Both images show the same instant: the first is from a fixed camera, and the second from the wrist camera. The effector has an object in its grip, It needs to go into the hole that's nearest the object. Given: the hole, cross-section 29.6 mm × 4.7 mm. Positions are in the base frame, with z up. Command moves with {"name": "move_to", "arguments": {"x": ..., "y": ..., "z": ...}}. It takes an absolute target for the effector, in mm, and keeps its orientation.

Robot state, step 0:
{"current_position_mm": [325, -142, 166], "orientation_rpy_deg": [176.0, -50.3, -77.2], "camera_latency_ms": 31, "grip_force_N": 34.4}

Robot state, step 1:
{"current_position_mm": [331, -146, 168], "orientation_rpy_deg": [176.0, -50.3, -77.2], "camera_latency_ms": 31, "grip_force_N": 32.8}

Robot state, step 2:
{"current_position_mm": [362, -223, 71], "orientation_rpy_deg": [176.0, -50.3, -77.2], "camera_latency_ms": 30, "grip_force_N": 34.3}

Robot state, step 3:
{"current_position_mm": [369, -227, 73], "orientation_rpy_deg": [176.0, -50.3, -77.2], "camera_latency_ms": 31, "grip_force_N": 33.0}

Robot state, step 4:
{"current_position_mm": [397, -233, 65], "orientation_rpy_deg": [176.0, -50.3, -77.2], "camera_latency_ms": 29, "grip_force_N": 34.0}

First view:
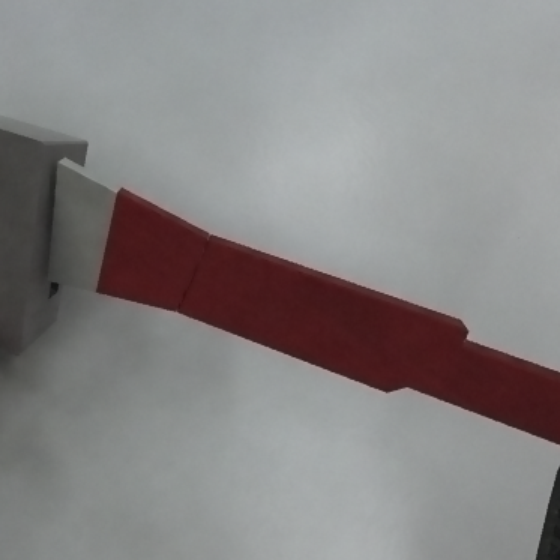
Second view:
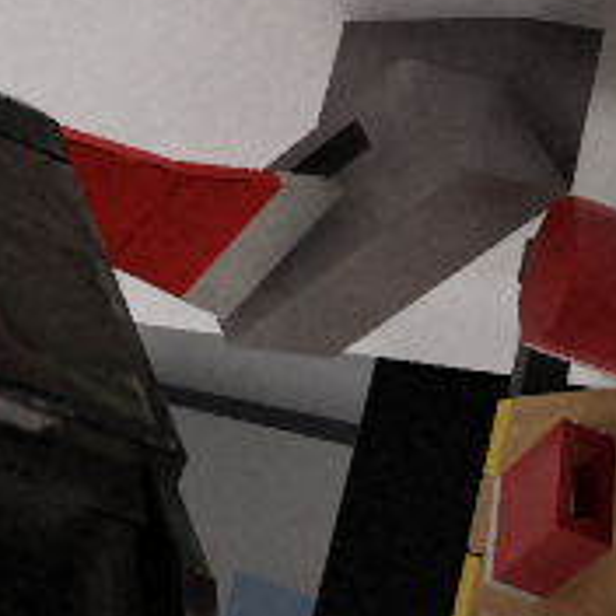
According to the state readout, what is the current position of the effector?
[397, -233, 65]

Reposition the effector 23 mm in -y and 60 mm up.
{"name": "move_to", "arguments": {"x": 397, "y": -256, "z": 125}}

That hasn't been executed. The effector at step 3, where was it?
[369, -227, 73]
